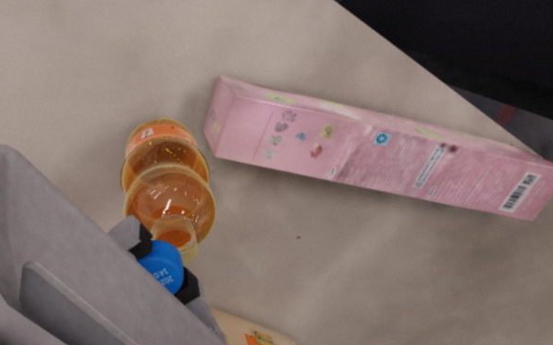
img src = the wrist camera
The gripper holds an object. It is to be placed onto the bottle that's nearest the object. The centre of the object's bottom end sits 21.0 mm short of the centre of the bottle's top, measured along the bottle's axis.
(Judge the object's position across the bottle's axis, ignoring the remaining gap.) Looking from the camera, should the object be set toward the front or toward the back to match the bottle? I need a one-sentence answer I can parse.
It should be set toward the back.
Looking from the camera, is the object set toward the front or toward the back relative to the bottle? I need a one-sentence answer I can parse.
It is set toward the front.
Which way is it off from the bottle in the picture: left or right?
Left
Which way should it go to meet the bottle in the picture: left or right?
Right
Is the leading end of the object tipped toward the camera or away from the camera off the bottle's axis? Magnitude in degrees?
0°
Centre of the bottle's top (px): (173, 242)
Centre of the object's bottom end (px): (155, 261)
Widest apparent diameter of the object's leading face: 54 px
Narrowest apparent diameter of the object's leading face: 44 px
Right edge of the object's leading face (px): (182, 259)
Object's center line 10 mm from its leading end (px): (155, 274)
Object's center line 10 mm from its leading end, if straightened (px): (155, 274)
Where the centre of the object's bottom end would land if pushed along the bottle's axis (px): (153, 238)
